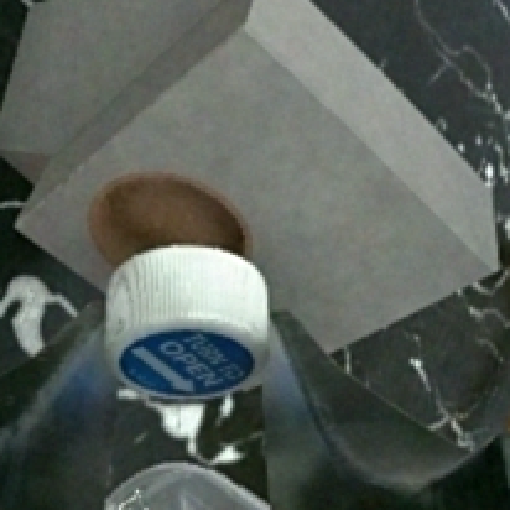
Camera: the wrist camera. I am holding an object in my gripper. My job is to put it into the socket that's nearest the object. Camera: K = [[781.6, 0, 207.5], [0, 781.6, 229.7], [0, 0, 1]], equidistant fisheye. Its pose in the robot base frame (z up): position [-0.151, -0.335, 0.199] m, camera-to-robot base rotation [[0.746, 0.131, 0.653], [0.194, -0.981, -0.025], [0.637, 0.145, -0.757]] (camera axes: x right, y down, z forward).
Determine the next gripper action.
Swing the object's rear end 13° to the left and 4° nearer to the camera, pivoting on its leading end. Shift the object 6.7 mm to the left and 0.8 mm nearer to the camera. Then guide it straight in.

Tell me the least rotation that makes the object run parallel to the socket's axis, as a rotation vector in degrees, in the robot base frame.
[2, -9, -10]

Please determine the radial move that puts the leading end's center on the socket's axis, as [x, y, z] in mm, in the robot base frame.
[-5.4, 1.3, -3.8]

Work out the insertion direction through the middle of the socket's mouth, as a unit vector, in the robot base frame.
[0.51, 0.69, -0.51]

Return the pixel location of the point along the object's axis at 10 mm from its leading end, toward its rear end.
(186, 338)

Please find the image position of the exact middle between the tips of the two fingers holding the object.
(186, 293)

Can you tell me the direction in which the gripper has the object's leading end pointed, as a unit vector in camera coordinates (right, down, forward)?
[-0.01, -0.77, 0.63]

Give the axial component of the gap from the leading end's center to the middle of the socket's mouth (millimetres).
11.8

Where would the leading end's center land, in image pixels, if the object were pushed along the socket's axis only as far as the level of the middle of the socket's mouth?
(199, 250)

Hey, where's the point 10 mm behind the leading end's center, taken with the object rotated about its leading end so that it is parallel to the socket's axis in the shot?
(175, 334)
